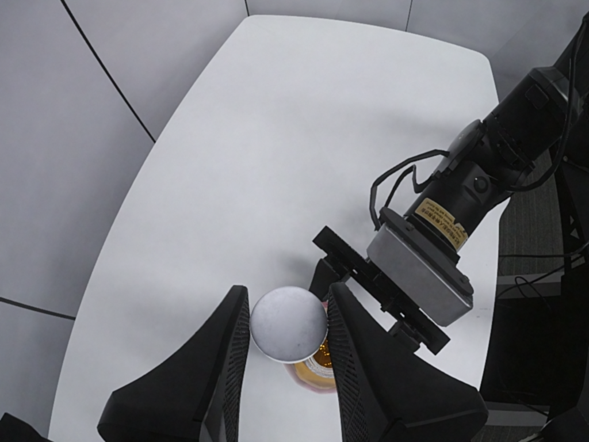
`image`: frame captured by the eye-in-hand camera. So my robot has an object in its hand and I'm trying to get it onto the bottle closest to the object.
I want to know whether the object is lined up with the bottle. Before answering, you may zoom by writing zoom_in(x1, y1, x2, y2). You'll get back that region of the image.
zoom_in(170, 170, 400, 400)
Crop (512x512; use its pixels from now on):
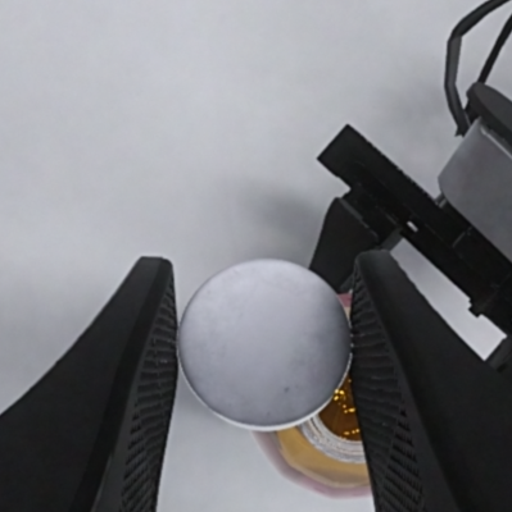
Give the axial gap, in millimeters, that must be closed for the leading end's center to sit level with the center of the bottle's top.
Unclear when looking along the axis: about 13 to 29 mm. A side view would help.
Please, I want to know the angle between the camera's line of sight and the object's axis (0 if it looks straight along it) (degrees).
10°
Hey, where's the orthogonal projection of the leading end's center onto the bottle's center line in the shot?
[364, 404]
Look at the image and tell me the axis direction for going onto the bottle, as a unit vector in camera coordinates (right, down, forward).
[0.08, 0.40, 0.91]
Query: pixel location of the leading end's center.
[265, 351]
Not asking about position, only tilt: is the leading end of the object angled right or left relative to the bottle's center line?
Left
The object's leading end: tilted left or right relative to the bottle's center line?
Left
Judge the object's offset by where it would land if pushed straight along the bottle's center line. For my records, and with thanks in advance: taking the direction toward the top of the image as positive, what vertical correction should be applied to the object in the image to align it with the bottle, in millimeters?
-10 mm
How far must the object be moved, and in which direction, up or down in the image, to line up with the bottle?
10 mm down
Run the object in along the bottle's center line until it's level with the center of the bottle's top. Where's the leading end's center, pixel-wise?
[273, 356]
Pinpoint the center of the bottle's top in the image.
[360, 402]
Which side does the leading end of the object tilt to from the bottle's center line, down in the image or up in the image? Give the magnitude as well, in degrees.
Down, 7°
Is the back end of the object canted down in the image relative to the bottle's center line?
No
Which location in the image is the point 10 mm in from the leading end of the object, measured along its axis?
[264, 342]
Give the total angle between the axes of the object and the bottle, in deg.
8°
